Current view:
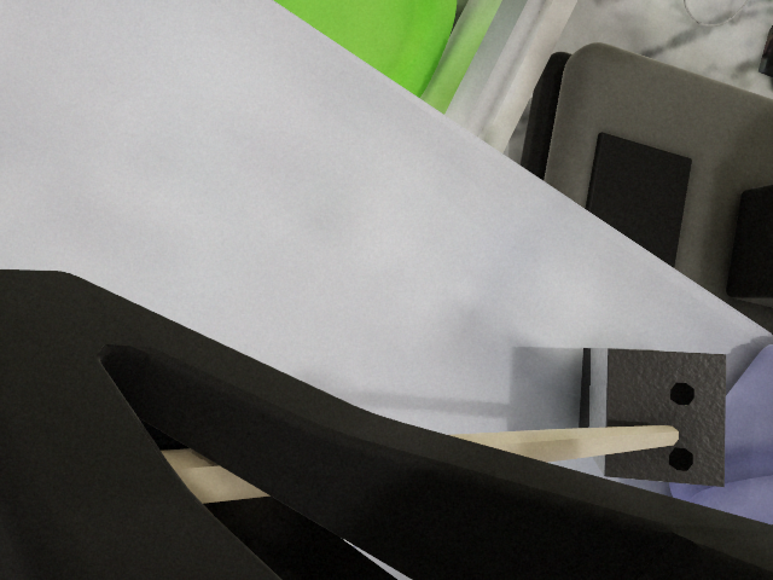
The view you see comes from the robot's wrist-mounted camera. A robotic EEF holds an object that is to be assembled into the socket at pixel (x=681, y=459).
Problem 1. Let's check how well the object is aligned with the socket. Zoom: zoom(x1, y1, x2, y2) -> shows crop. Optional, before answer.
zoom(610, 370, 750, 510)
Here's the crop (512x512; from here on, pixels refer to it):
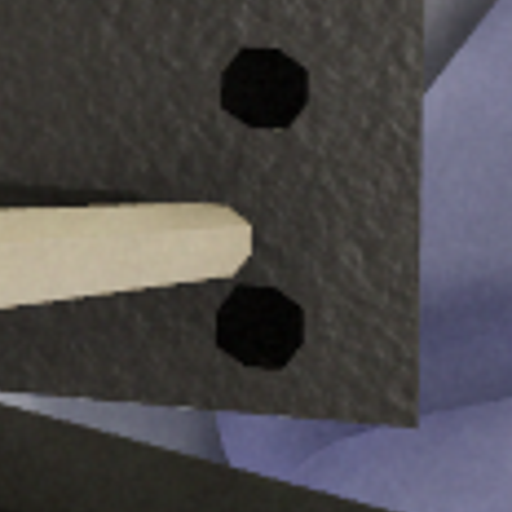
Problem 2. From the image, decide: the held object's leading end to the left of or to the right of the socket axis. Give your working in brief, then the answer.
Leading end at [217, 238], socket at [259, 326]
Gap along the axis ≈ 7.3 mm
Pushed straight in, it lands at [200, 228]
Its miss has a component of 55.8 px to the left
Scale that way ≈ 12.18 px/mm
Offset = 55.8 / 12.18 = 4.6 mm
Answer: left
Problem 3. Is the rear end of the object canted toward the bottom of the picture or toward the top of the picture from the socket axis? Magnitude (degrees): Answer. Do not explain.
up, 5 degrees
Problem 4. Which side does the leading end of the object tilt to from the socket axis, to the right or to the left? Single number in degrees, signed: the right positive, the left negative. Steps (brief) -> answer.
Leading end at [217, 238]
50 mm back along its center line: [53, 252]
If it were straight, that would be at [374, 332]
The difference has a component of 306.5 px to the left
At about 15.9 px/mm, that's 306.5 / 15.9 = 19.3 mm
Its rear end leans asin(19.3 / 50) = 23° that way, so its leading end points to the right
Answer: 23
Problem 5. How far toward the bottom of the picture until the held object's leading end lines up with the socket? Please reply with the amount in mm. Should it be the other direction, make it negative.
8.3
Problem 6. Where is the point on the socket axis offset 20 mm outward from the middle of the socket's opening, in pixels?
[315, 366]
